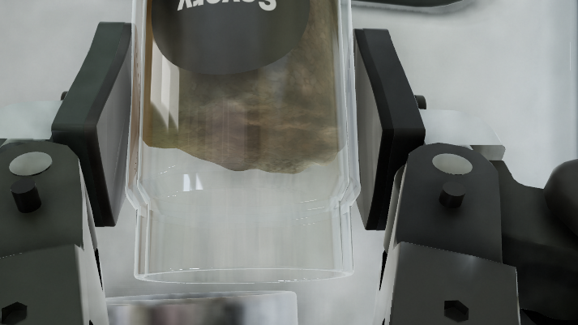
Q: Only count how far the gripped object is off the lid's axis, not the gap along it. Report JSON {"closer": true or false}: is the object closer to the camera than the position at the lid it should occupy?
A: {"closer": true}
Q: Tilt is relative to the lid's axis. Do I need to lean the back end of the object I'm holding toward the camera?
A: Yes.
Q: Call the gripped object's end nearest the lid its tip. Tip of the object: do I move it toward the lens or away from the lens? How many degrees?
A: Away from the lens, 4°
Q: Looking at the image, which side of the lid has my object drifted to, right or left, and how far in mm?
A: Right, 9.8 mm
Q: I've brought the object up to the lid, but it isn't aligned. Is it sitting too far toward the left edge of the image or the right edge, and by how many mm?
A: The right edge, 9.8 mm
